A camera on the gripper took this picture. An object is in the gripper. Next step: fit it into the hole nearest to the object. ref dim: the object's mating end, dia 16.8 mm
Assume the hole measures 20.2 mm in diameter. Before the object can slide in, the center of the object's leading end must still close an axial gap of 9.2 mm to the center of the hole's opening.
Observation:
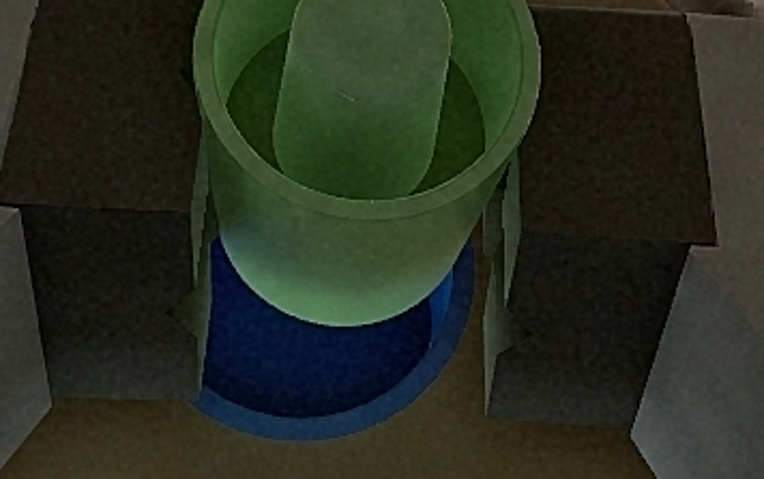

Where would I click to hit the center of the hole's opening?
[301, 264]
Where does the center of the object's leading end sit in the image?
[342, 202]
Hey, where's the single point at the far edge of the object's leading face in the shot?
[354, 84]
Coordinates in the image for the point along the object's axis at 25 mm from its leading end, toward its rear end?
[370, 44]
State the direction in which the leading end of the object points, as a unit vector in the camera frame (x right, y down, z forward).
[-0.08, 0.42, 0.91]
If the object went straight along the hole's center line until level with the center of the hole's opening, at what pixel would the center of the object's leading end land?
[336, 243]
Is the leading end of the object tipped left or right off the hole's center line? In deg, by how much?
Left, 1 degree
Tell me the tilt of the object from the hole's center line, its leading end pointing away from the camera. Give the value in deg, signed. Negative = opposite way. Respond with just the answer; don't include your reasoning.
-1
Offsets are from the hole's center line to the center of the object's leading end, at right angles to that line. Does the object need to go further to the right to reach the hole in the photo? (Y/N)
N
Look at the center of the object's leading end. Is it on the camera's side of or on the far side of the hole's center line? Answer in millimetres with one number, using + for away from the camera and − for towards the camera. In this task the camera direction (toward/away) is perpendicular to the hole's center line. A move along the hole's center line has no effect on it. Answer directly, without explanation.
+1.7
